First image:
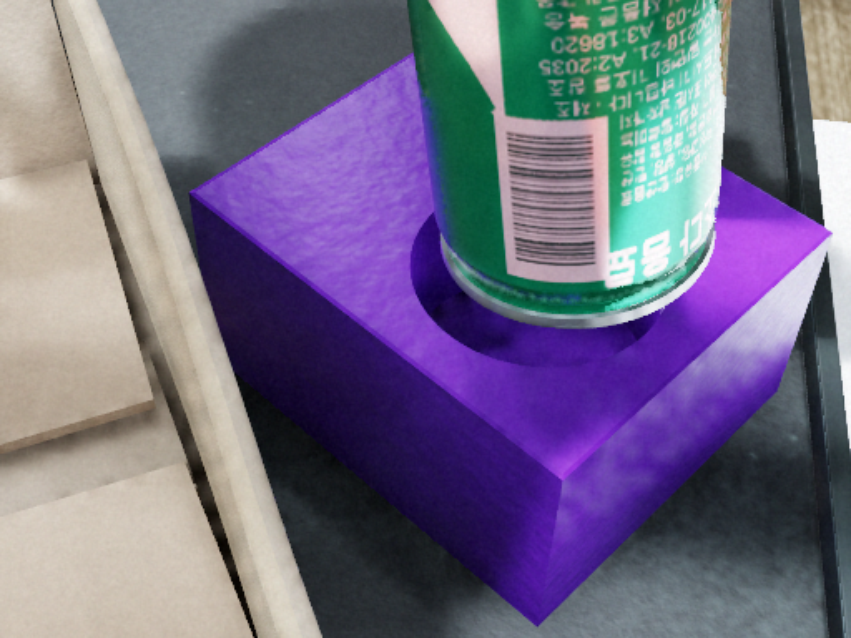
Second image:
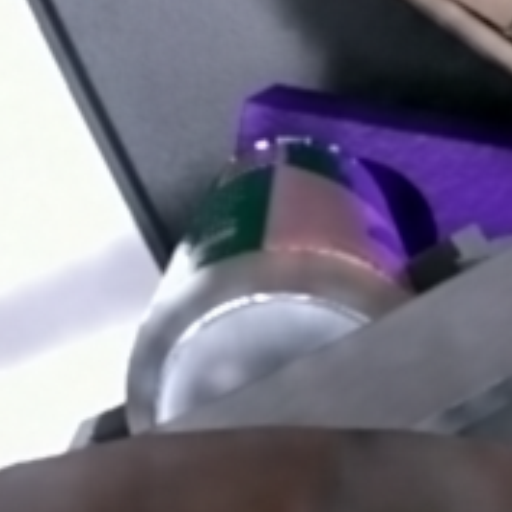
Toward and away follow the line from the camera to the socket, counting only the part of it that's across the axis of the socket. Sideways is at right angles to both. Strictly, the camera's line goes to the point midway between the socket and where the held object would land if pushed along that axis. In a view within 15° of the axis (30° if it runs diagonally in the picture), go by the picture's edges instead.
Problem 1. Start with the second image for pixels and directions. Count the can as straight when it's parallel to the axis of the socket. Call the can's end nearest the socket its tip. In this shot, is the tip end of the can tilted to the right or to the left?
It's tilted to the left.
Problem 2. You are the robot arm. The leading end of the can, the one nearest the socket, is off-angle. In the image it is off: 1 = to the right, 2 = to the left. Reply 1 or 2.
2
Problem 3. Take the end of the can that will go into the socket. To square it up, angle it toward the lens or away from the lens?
Toward the lens
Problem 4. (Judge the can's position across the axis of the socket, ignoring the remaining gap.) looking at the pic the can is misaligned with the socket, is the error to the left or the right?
to the left
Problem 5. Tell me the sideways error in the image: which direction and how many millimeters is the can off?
Left, 16.1 mm
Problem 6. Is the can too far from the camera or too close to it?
Too close to the camera, by 4.6 mm.
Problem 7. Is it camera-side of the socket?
Yes.
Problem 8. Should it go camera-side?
No.
